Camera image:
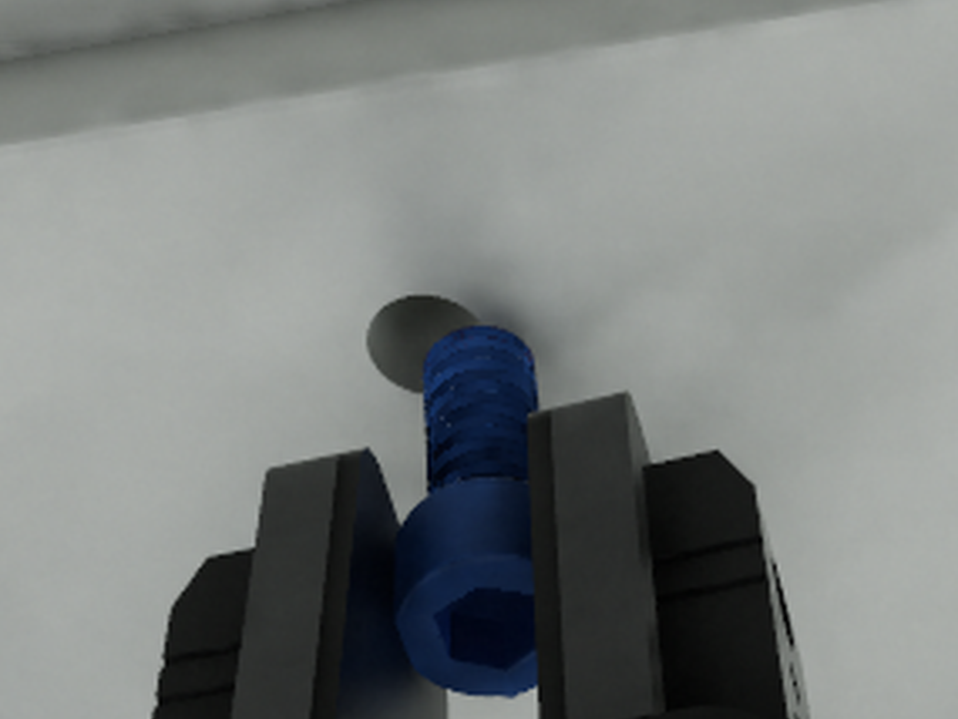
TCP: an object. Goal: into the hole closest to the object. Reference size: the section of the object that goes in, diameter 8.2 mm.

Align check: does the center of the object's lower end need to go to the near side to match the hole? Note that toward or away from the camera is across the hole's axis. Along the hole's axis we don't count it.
no
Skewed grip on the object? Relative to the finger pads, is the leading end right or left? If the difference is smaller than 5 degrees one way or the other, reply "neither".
neither
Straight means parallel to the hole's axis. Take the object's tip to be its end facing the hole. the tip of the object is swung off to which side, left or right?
left
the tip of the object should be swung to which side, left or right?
right
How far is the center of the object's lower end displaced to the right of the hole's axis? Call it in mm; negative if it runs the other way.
4
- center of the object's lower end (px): (478, 365)
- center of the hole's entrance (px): (427, 346)
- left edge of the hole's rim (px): (368, 333)
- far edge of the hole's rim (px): (417, 393)
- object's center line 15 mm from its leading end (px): (486, 498)
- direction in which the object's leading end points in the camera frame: [-0.01, -0.61, 0.80]
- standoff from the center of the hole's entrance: 2 mm
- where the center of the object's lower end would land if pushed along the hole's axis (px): (481, 348)
